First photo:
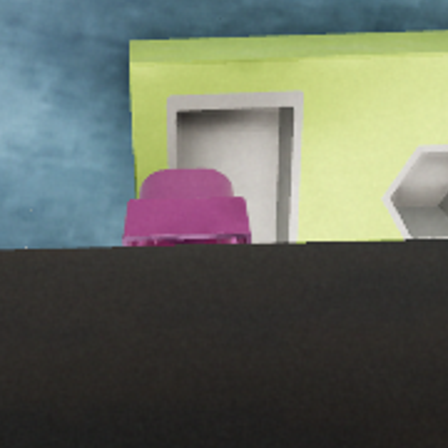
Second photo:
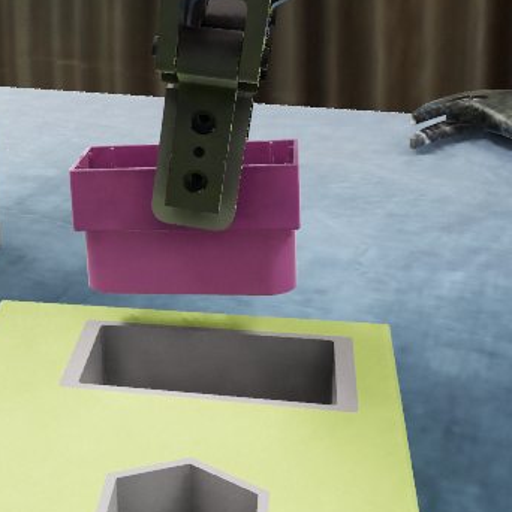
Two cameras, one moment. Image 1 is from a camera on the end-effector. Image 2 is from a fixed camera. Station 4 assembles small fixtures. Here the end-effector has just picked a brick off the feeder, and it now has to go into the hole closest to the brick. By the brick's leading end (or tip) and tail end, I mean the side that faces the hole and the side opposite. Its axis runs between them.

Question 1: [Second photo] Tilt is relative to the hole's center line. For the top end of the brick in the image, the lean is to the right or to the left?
left

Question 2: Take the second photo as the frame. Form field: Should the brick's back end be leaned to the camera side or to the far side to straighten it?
The back end should be leaned 4° to the camera side.

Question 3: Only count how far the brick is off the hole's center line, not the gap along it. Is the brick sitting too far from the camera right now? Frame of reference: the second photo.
Yes

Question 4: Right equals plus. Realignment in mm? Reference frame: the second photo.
5 mm

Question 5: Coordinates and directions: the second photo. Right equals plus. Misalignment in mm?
-5 mm
